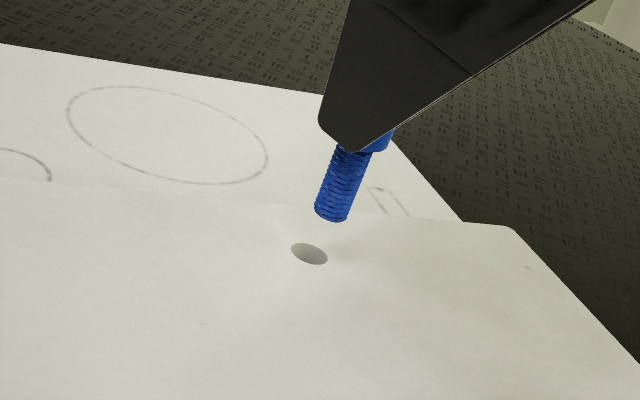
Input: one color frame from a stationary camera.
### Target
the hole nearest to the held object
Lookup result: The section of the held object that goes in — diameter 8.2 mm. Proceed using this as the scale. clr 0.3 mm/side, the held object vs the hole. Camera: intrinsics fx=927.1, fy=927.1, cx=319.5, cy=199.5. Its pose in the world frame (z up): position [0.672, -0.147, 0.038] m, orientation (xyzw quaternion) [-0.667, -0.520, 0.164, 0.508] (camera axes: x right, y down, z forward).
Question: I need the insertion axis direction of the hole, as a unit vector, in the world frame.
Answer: [0.00, 0.00, -1.00]
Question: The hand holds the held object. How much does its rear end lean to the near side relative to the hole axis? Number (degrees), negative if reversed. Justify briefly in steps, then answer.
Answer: If it were straight, the held object would be seen about 64° from end-on
It's seen about 60° from end-on
Its rear end leans 64 - 60 = 4° to the near side, so its bottom points to the far side
Answer: 4
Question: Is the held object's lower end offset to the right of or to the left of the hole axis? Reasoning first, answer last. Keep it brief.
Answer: Bottom at (329,211), hole at (309,253)
Gap along the axis ≈ 12.6 mm
Pushed straight in, it lands at (313,257)
Its miss has a component of 4.7 px right
Scale that way ≈ 4.24 px/mm
Offset = 4.7 / 4.24 = 1.1 mm
Answer: right
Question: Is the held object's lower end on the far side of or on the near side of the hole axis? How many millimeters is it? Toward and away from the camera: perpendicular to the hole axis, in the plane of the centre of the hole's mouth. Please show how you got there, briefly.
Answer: Bottom at (329,211), hole at (309,253)
Gap along the axis ≈ 12.6 mm
Pushed straight in, it lands at (313,257)
Its miss has a component of 2.5 px to the near side
Scale that way ≈ 2.05 px/mm
Offset = 2.5 / 2.05 = 1.2 mm
Answer: near side, 1.2 mm
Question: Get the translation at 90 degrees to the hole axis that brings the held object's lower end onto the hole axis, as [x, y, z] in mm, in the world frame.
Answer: [-1.6, -0.2, 0.0]
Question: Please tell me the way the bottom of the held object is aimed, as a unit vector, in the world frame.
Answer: [-0.06, 0.02, -1.00]
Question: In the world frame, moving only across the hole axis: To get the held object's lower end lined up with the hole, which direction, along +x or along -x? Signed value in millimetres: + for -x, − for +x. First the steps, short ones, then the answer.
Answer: Move right ≈ -1.1 mm, along [0.57, 0.82, 0.00]
Move to the far side ≈ 1.2 mm, along [-0.82, 0.57, 0.00]
x: -1.1 × 0.57 + 1.2 × -0.82 = -1.6 mm
Answer: 1.6
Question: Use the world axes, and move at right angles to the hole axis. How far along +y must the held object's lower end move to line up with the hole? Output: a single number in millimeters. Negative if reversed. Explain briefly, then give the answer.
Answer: Move right ≈ -1.1 mm, along [0.57, 0.82, 0.00]
Move to the far side ≈ 1.2 mm, along [-0.82, 0.57, 0.00]
y: -1.1 × 0.82 + 1.2 × 0.57 = -0.2 mm
Answer: -0.2
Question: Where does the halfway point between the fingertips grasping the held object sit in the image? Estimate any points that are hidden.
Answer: (353,133)
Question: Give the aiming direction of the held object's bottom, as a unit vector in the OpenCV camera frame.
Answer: [-0.31, 0.81, 0.49]
